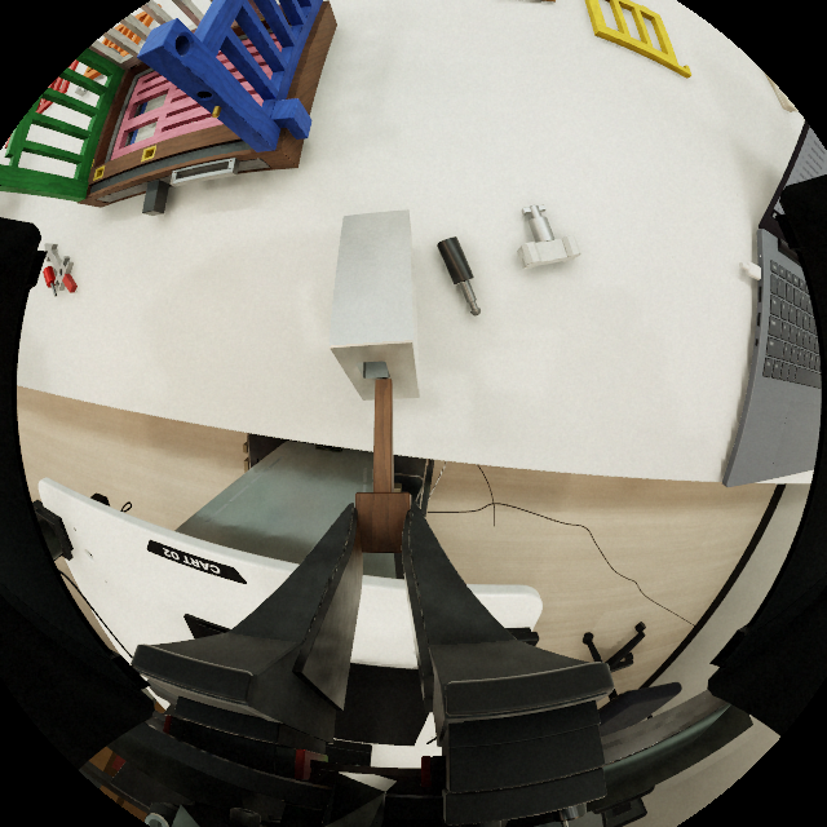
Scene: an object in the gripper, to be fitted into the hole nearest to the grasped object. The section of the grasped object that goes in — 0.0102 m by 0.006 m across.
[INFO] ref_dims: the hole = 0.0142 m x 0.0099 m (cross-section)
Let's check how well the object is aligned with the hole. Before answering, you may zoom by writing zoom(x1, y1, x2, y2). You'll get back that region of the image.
zoom(280, 330, 430, 480)
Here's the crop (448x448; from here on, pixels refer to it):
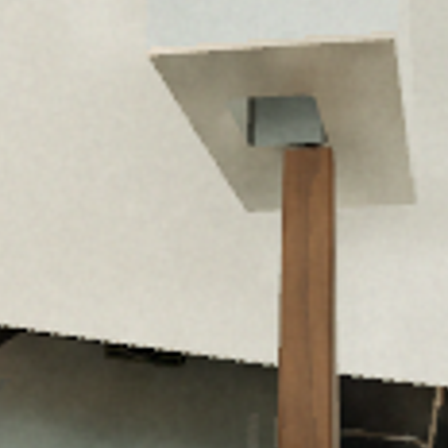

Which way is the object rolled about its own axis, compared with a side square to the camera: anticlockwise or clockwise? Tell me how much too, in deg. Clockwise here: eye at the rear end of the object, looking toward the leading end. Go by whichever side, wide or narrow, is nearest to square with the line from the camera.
6 deg anticlockwise

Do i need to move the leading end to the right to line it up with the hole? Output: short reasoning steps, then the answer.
Leading end at (310, 154), hole at (278, 121)
Gap along the axis ≈ 0.9 mm
Pushed straight in, it lands at (310, 146)
Its miss has a component of 31.5 px to the right
Scale that way ≈ 8.43 px/mm
Offset = 31.5 / 8.43 = 3.7 mm
Answer: no

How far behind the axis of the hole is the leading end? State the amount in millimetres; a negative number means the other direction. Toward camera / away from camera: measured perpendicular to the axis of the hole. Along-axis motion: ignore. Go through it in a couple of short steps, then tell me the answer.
Leading end at (310, 154), hole at (278, 121)
Gap along the axis ≈ 0.9 mm
Pushed straight in, it lands at (310, 146)
Its miss has a component of 25.1 px away from the viewer
Scale that way ≈ 3.18 px/mm
Offset = 25.1 / 3.18 = 7.9 mm
Answer: 7.9
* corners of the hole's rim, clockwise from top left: (223, 99), (313, 93), (328, 142), (248, 146)
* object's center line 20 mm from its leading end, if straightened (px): (310, 315)
